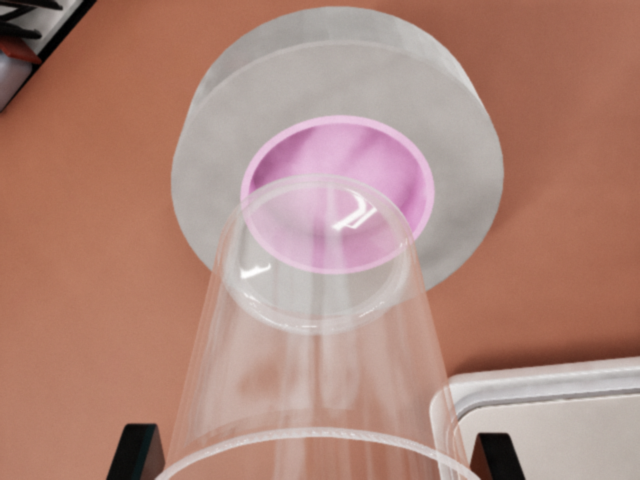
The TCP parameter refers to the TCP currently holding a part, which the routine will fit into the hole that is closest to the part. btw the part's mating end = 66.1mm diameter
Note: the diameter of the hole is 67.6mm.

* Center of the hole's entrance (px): (337, 203)
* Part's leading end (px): (316, 255)
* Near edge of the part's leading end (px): (311, 170)
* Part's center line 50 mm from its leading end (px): (316, 366)
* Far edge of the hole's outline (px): (340, 269)
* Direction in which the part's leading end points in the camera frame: [0.00, -0.57, 0.82]
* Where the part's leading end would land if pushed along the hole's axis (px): (315, 204)
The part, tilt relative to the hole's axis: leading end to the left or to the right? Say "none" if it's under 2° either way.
none
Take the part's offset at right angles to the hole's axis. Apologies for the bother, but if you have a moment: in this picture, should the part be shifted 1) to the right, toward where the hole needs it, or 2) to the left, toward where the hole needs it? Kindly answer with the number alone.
1
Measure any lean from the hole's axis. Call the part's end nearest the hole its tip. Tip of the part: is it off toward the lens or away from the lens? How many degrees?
Away from the lens, 5°
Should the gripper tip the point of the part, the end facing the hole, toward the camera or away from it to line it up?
Toward the camera
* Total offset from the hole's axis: 8.4 mm
